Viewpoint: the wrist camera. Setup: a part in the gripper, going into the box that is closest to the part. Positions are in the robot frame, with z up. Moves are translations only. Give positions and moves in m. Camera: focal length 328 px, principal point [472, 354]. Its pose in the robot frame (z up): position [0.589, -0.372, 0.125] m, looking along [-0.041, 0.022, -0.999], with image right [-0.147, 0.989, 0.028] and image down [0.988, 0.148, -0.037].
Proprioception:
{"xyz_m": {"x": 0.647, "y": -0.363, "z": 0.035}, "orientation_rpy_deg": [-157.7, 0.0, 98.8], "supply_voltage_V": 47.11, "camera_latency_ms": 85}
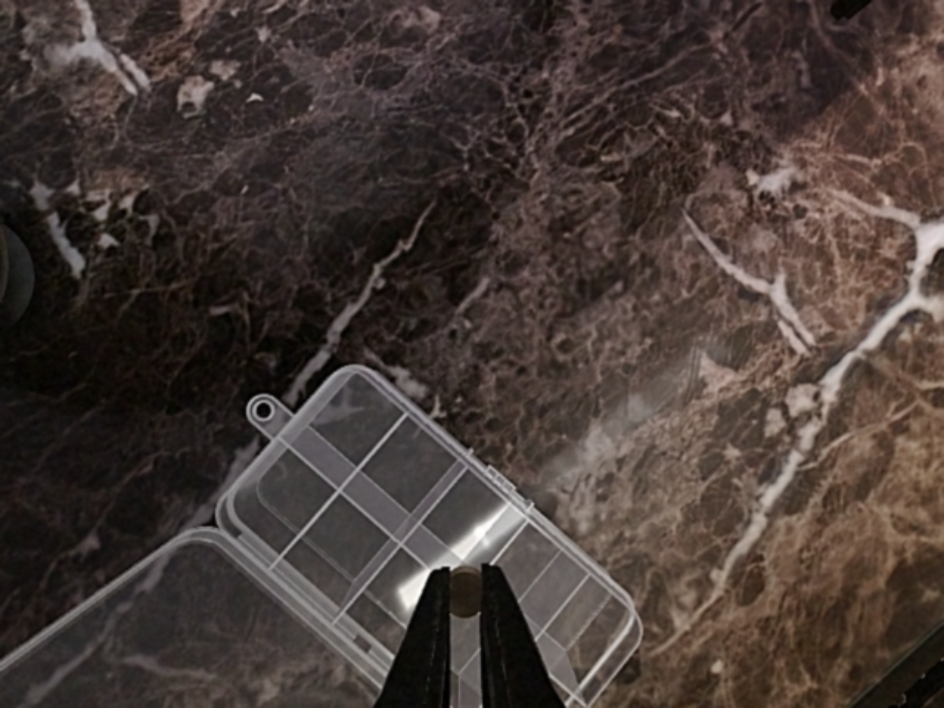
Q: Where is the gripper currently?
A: {"x": 0.647, "y": -0.363, "z": 0.035}
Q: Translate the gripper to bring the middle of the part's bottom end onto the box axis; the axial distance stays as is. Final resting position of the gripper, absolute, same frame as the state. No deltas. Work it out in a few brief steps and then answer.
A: Now at {"x": 0.647, "y": -0.363, "z": 0.035}
Move by {"x": -0.010, "y": -0.001, "z": 0.000}
x: 0.647 - 0.010 = 0.637
y: -0.363 - 0.001 = -0.364
z: 0.035 + 0.000 = 0.035
Answer: {"x": 0.637, "y": -0.364, "z": 0.035}
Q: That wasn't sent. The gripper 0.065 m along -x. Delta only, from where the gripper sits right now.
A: {"x": -0.065, "y": 0.000, "z": 0.000}
